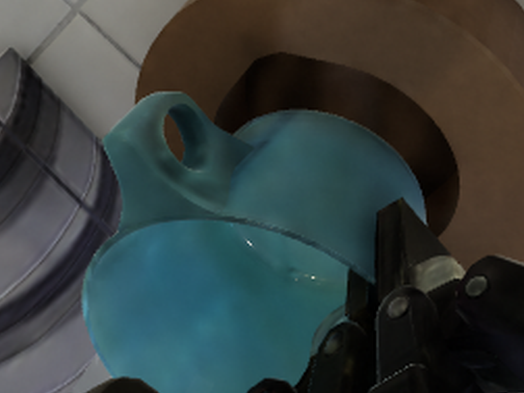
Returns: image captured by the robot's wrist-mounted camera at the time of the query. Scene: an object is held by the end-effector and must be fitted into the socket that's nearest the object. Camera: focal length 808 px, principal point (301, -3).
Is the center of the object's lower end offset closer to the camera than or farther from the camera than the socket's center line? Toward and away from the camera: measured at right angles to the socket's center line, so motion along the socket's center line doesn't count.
Farther

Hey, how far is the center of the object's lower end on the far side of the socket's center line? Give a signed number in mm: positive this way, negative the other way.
8.0
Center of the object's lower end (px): (321, 192)
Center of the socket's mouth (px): (330, 168)
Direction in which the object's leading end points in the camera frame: [0.29, -0.46, 0.84]
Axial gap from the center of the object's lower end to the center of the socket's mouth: 3.0 mm
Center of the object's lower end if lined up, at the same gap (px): (327, 175)
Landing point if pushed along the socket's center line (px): (323, 185)
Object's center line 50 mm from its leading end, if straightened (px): (269, 315)
